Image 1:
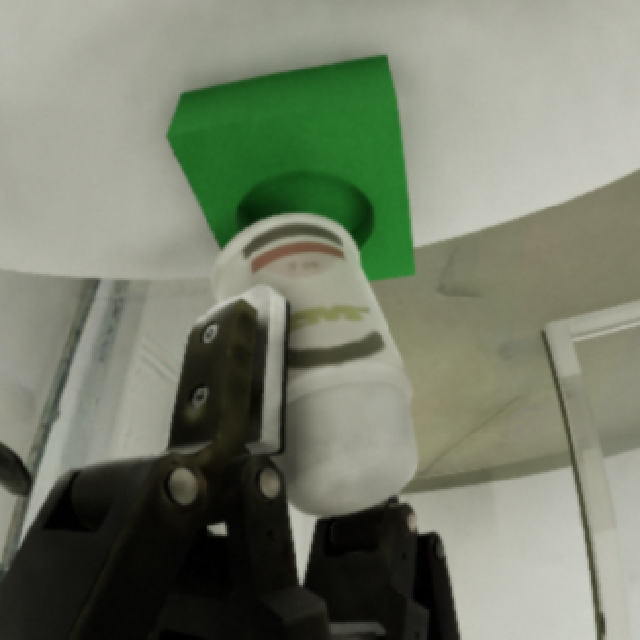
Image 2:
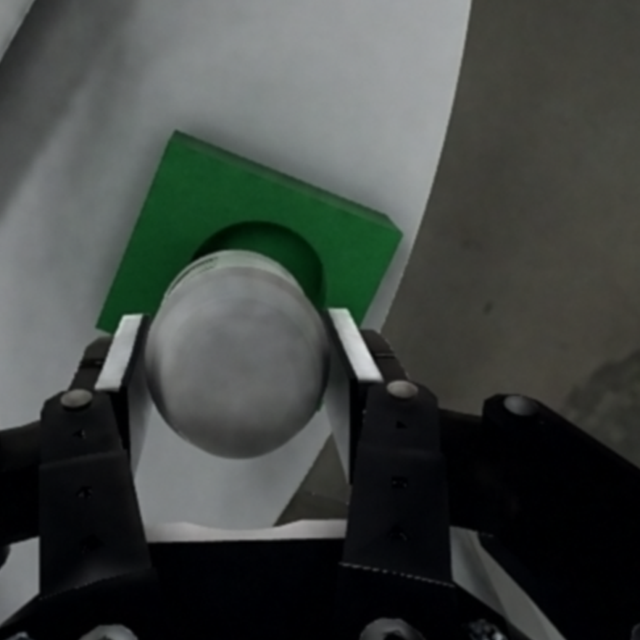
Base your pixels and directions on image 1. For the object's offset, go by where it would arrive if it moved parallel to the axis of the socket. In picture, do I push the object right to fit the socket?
Yes
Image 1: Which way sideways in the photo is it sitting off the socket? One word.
left
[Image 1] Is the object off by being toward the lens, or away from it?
Toward the lens, 4 mm.
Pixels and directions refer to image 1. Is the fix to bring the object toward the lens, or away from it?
Away from the lens, 4 mm.
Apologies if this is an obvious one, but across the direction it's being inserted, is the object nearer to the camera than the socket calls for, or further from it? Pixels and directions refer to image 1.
nearer
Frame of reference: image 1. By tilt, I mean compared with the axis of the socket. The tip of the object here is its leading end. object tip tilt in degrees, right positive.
-14
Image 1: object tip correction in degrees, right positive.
14
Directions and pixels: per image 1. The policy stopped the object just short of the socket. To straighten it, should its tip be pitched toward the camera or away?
Its tip should be pitched toward the camera.
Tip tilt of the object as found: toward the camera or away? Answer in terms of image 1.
As found, the tip is tilted 10° away from the camera.
